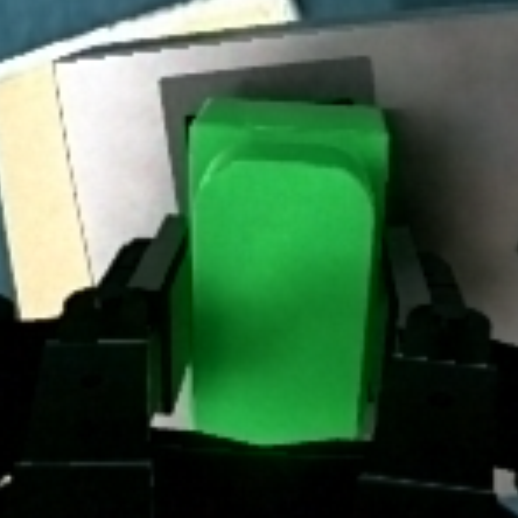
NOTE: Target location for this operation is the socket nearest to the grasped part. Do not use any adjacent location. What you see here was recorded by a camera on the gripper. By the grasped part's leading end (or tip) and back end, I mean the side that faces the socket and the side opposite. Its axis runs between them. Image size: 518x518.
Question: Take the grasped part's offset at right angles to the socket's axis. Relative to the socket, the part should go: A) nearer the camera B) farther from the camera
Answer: B

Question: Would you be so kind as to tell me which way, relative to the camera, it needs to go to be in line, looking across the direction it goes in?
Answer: Away from the camera

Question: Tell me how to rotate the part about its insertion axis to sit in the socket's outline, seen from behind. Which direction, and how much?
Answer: Counterclockwise, 9 degrees

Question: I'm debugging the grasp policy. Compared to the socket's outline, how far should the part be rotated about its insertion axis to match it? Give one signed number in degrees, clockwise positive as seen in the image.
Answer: -9°

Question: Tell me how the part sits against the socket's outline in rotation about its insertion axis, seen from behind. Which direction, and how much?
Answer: Clockwise, 9 degrees

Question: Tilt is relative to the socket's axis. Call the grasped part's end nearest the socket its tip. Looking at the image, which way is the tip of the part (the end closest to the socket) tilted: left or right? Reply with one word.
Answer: left

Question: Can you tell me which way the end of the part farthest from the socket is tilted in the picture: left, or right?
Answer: Right
